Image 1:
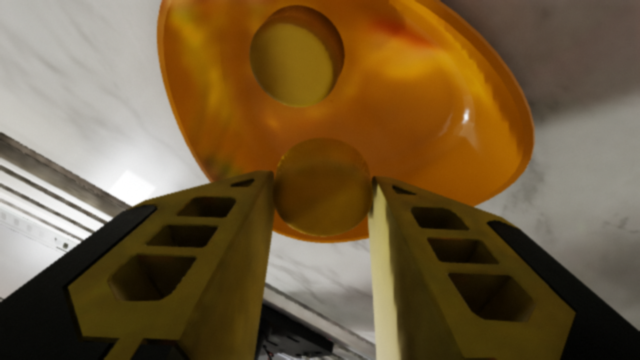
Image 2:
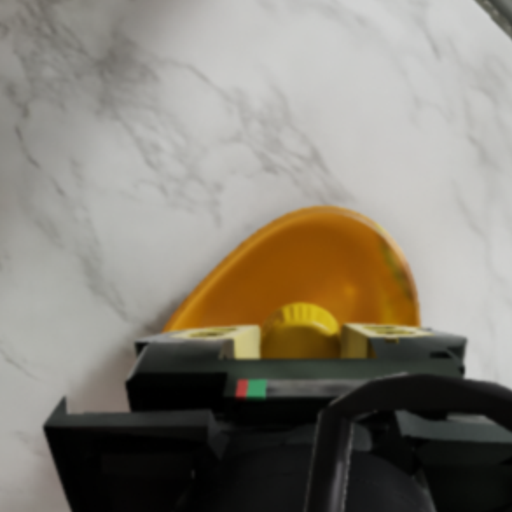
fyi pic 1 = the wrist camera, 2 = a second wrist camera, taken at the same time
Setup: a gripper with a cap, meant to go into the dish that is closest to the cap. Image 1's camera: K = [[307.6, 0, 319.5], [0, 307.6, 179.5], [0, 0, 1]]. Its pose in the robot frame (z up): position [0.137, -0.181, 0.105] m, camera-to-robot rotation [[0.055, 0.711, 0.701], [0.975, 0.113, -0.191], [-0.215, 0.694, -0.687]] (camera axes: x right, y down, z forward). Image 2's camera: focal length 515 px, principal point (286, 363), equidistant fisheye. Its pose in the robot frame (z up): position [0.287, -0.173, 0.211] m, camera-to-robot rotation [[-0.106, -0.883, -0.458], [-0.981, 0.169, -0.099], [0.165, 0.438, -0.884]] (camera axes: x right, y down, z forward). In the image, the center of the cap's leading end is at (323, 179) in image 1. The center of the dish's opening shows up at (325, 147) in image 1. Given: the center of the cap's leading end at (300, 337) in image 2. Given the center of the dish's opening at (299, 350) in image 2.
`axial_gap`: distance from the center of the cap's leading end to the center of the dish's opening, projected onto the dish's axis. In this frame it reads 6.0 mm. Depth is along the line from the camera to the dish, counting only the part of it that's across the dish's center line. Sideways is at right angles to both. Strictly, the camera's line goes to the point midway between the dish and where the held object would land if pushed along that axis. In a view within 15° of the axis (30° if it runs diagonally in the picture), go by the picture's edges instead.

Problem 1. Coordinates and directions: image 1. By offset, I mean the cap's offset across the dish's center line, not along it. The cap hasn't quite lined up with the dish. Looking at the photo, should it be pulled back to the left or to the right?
It should be pulled back to the left.
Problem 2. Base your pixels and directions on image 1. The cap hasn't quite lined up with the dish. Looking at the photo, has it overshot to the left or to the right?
It has overshot to the right.
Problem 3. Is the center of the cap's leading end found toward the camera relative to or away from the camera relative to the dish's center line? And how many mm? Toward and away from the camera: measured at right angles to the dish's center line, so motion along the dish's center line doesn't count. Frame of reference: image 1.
8 mm away
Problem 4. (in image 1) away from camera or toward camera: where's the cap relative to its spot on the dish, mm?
away from camera, 8 mm
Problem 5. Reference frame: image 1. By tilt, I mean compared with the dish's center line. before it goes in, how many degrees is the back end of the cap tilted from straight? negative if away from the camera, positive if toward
+13°
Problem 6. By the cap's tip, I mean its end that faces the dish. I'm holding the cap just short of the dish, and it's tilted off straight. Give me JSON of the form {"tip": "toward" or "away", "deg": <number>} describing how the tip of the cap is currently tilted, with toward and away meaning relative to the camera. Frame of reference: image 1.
{"tip": "away", "deg": 13}
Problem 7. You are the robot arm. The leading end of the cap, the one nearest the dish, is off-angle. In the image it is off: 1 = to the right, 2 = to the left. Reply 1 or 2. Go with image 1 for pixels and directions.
2
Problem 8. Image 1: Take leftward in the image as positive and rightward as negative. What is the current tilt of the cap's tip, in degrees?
8°
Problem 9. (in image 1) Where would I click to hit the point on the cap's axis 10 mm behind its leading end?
(322, 198)
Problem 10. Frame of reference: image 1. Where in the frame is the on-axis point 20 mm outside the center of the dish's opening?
(310, 193)
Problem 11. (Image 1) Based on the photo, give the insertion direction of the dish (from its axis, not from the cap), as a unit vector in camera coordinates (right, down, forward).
[0.22, -0.69, 0.69]
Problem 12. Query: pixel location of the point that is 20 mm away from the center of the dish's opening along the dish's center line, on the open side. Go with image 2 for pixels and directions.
(309, 373)
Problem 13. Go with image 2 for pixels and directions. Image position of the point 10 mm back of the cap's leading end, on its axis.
(300, 352)
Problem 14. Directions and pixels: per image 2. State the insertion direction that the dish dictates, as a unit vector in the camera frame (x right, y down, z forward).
[-0.16, -0.44, 0.88]
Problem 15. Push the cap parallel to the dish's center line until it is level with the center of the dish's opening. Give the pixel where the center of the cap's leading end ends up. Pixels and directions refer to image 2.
(297, 331)
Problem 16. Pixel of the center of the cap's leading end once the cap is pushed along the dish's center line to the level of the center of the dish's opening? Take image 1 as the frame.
(326, 167)
